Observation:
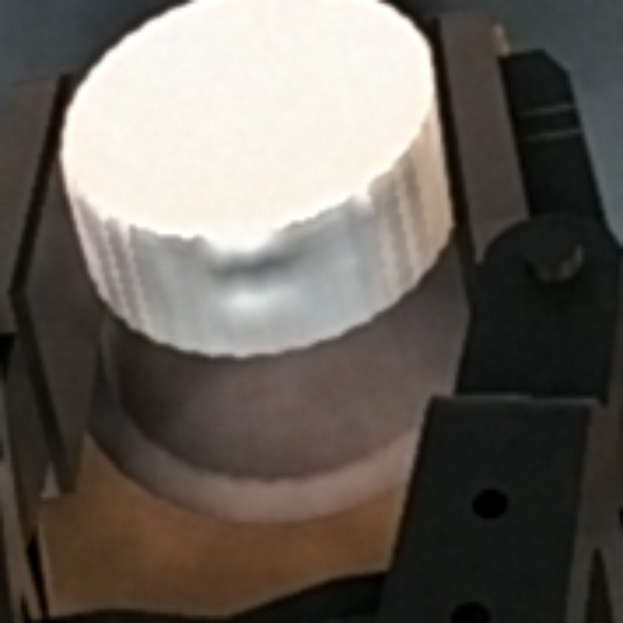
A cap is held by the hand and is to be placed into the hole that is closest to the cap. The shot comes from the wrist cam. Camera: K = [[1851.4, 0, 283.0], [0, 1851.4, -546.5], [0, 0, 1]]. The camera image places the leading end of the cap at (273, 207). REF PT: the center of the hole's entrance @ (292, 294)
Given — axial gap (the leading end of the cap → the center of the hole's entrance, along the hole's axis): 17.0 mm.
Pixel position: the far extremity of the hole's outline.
(251, 149)
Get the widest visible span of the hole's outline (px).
396 px
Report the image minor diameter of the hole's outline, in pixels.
328 px
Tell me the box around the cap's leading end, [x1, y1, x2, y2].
[87, 82, 459, 357]
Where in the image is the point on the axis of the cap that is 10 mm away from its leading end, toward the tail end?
(255, 128)
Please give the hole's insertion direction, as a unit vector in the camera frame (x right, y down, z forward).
[0.19, 0.87, 0.45]
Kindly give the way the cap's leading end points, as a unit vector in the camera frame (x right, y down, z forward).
[0.18, 0.93, 0.32]
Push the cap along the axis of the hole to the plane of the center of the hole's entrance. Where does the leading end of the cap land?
(303, 316)
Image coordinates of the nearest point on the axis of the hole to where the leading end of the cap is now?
(261, 185)
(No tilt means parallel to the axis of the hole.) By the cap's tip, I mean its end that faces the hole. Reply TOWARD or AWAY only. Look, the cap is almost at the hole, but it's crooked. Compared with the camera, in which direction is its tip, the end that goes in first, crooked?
TOWARD
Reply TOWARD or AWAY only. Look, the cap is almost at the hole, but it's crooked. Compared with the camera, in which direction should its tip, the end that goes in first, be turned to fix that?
AWAY
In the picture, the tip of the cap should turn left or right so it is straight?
right
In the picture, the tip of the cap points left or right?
left
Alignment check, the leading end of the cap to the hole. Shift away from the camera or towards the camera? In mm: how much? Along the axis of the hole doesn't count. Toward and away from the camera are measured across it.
Away, 3 mm
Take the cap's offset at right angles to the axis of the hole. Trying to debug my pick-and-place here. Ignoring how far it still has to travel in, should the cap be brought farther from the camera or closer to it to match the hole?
Farther
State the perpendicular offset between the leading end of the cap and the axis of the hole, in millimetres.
3 mm
